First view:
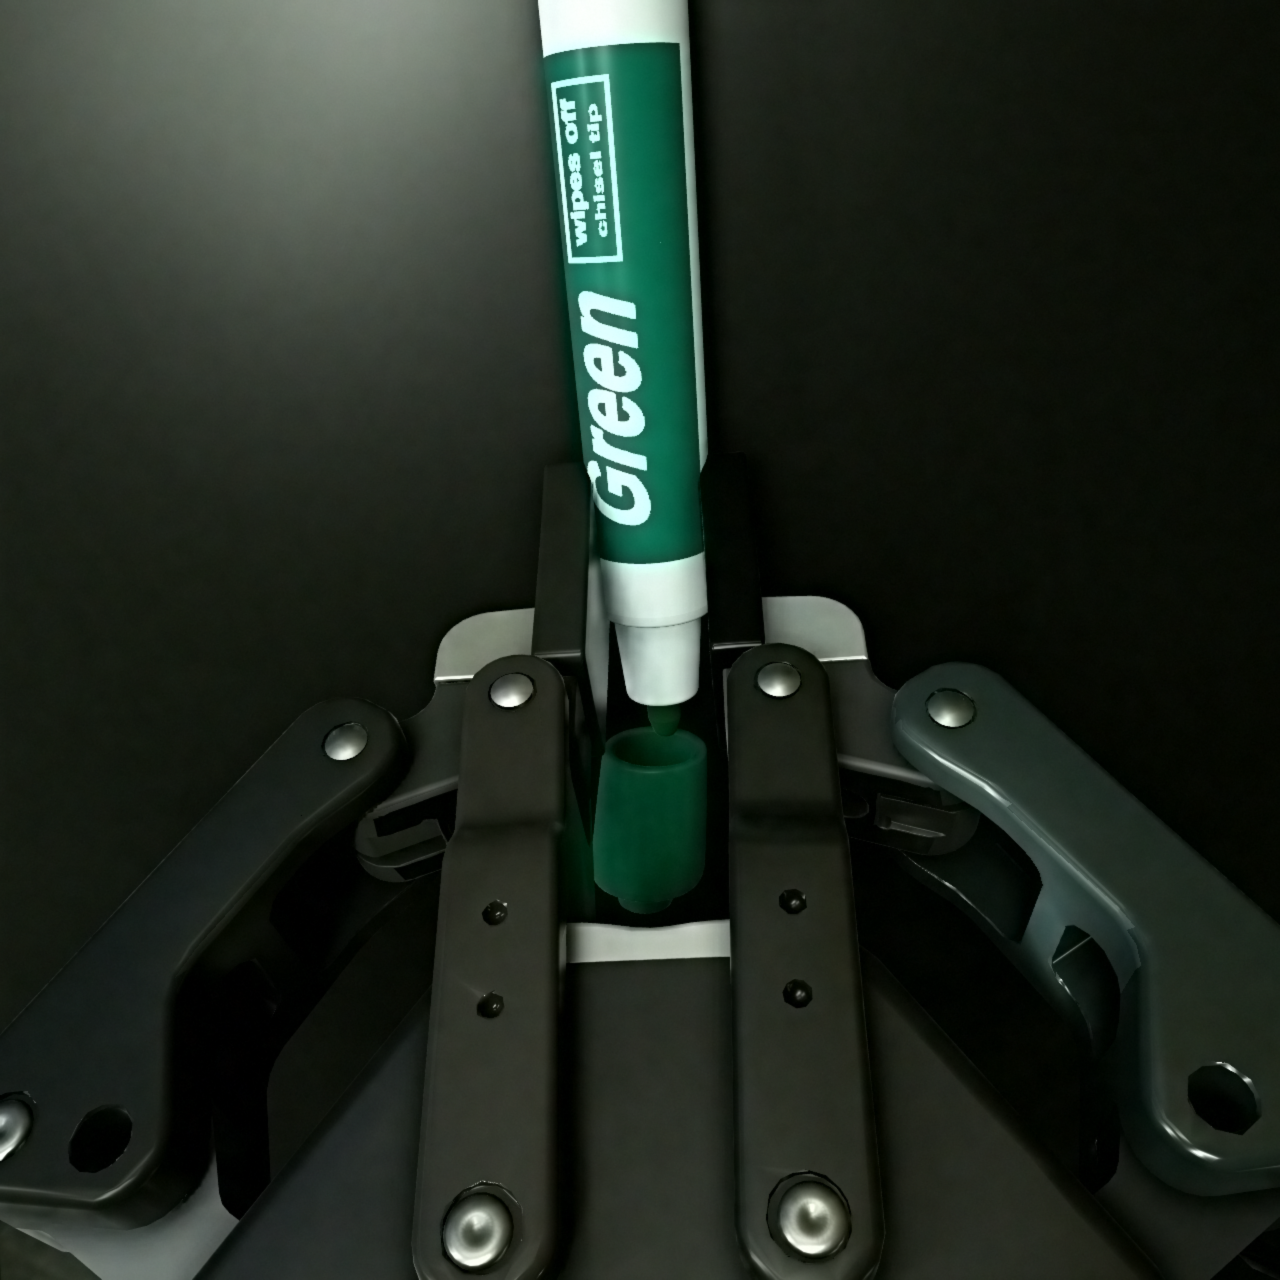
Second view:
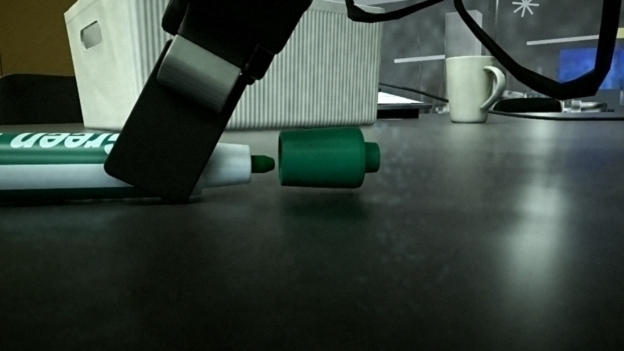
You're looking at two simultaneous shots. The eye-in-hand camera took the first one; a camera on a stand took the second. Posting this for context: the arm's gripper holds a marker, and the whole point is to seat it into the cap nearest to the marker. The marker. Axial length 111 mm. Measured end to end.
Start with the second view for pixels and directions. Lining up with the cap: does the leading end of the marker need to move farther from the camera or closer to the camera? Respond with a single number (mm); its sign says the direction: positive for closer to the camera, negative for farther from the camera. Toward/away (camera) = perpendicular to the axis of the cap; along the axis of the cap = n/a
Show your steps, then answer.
The second view: leading end at (274, 163), cap at (280, 158)
The first view: leading end at (665, 732), cap at (654, 747)
Let g be the gap along the axis, d the offset away from the second view's camera, and s the offset downward in the second view
s ≈ 1.6 mm
In the second view it looks 1.8 mm out along the axis: 1.0 g + 0.06 d = 1.8
In the first view it looks 1.7 mm across the axis (right is positive): 1.0 d - 0.08 s = 1.7
Solving: g = 1.7 mm, d = 1.8 mm
So: 1.8
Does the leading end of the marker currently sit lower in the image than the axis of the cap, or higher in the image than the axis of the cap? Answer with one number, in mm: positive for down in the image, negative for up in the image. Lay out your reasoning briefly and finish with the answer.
Leading end at (274, 163), cap at (280, 158)
Gap along the axis ≈ 1.7 mm
Pushed straight in, it lands at (280, 163)
Its miss has a component of 5.5 px down in the image
Scale that way ≈ 3.46 px/mm
Offset = 5.5 / 3.46 = 1.6 mm
So: 1.6
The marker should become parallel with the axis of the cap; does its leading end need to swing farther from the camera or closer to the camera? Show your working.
If it were straight, the marker would be seen about 87° from end-on
It's seen about 83° from end-on
Its back end leans 87 - 83 = 4° closer to the camera, so its leading end points farther from the camera
So: Closer
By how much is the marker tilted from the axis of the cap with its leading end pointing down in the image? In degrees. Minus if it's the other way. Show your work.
Leading end at (274, 163)
50 mm back along its center line: (90, 166)
If it were straight, that would be at (94, 168)
The difference has a component of 2.1 px up in the image
At about 3.64 px/mm, that's 2.1 / 3.64 = 0.6 mm
Its back end leans asin(0.6 / 50) = 1° that way, so its leading end points down in the image
So: 1
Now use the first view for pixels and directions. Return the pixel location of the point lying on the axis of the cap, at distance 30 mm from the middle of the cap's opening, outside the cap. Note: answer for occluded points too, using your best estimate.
(654, 562)
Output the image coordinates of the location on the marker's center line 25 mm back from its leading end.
(654, 581)
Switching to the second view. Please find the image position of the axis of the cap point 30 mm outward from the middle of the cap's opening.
(173, 160)
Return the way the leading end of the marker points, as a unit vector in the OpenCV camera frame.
[0.98, -0.02, 0.19]
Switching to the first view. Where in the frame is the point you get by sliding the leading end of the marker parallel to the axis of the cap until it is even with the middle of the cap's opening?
(665, 742)
